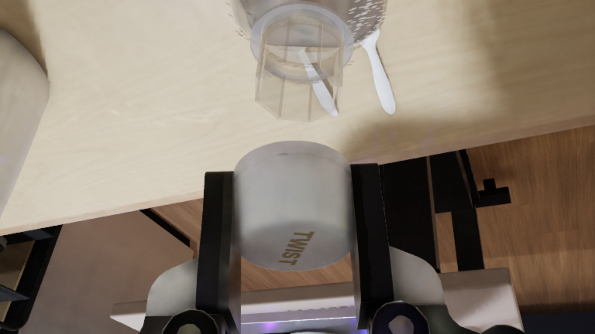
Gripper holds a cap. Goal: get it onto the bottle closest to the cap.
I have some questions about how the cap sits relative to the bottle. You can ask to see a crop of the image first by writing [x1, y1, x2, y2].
[170, 50, 440, 320]
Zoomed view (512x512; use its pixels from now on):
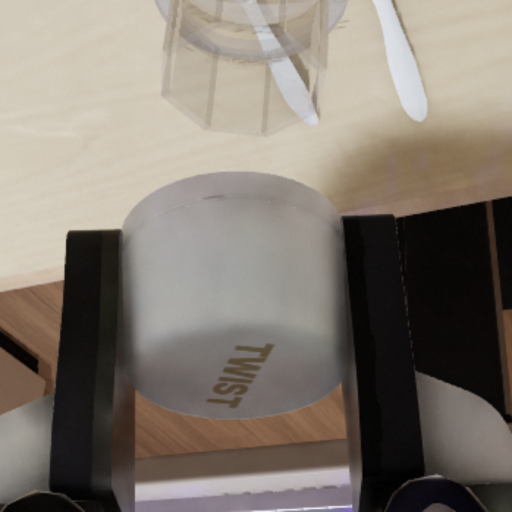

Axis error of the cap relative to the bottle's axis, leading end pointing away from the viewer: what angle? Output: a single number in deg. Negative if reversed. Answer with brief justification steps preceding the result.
Leading end at [232, 239]
20 mm back along its center line: [235, 364]
If it were straight, that would be at [221, 365]
The difference has a component of 1.7 px toward the viewer
At about 3.29 px/mm, that's 1.7 / 3.29 = 0.5 mm
Its back end leans asin(0.5 / 20) = 1° that way, so its leading end points away from the viewer
Answer: +1

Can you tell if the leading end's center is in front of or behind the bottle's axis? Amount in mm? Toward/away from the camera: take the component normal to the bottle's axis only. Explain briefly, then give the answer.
Leading end at [232, 239], bottle at [242, 83]
Gap along the axis ≈ 25.4 mm
Pushed straight on, it lands at [244, 105]
Its miss has a component of 22.5 px away from the viewer
Scale that way ≈ 4.26 px/mm
Offset = 22.5 / 4.26 = 5.3 mm
Answer: behind, 5.3 mm

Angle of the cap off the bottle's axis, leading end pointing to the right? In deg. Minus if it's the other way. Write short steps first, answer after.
Leading end at [232, 239]
20 mm back along its center line: [235, 364]
If it were straight, that would be at [221, 365]
The difference has a component of 14.6 px to the right
At about 7.54 px/mm, that's 14.6 / 7.54 = 1.9 mm
Its back end leans asin(1.9 / 20) = 5° that way, so its leading end points to the left
Answer: -5
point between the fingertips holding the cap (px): [234, 254]
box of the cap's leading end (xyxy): [121, 171, 343, 295]
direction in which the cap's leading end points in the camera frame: [-0.03, -0.82, 0.58]
